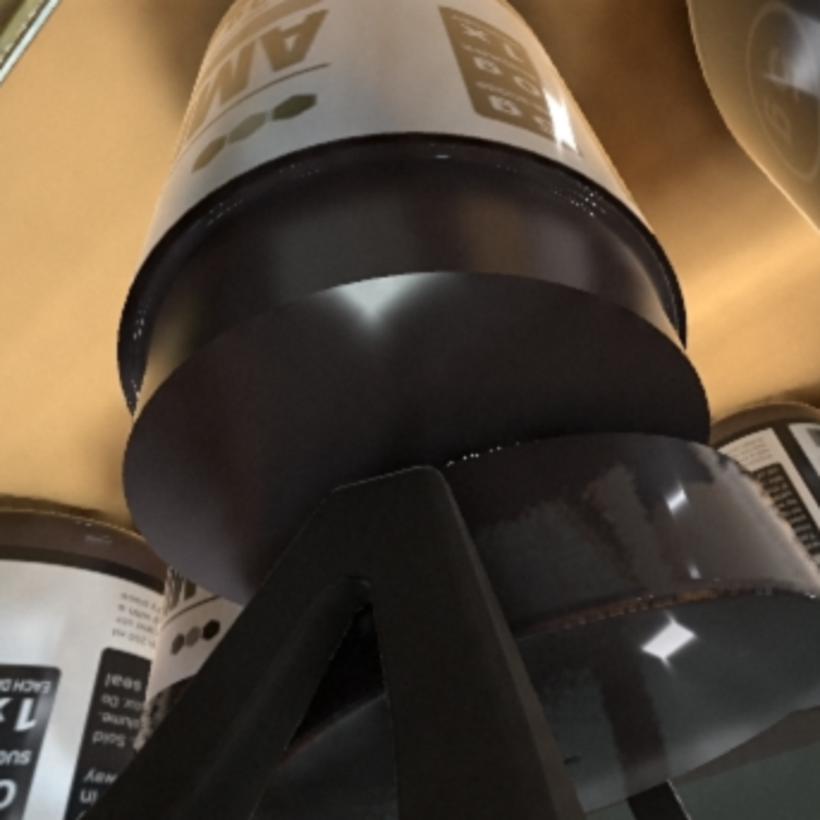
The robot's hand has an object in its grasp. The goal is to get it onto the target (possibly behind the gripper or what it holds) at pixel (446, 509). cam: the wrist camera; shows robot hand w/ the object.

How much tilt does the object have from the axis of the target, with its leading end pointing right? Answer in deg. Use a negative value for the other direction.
-3.7
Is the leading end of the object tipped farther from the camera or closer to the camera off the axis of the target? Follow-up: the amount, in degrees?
farther, 4.6°
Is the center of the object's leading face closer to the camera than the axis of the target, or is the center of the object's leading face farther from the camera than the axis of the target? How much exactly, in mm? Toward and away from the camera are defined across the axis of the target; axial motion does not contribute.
farther, 25.5 mm
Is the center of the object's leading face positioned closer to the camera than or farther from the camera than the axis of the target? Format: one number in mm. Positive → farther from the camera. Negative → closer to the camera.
25.5
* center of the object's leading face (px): (528, 618)
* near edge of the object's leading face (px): (507, 442)
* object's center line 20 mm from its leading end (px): (561, 729)
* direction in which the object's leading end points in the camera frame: [-0.26, -0.72, 0.64]
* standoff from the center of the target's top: 9.6 mm
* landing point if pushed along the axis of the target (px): (518, 572)
